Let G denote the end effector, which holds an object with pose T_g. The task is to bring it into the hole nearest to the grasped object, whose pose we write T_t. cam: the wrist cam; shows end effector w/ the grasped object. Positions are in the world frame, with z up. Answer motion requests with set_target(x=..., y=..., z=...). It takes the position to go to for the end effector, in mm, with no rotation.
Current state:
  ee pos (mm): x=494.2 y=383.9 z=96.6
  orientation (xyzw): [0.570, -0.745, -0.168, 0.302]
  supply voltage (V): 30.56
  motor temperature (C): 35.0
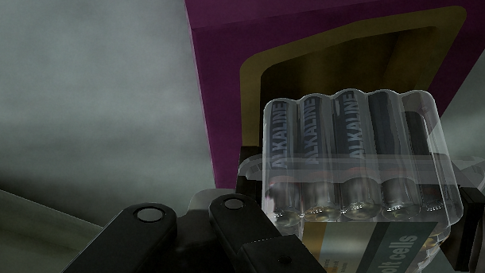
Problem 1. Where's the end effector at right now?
x=494.2 y=383.9 z=96.6
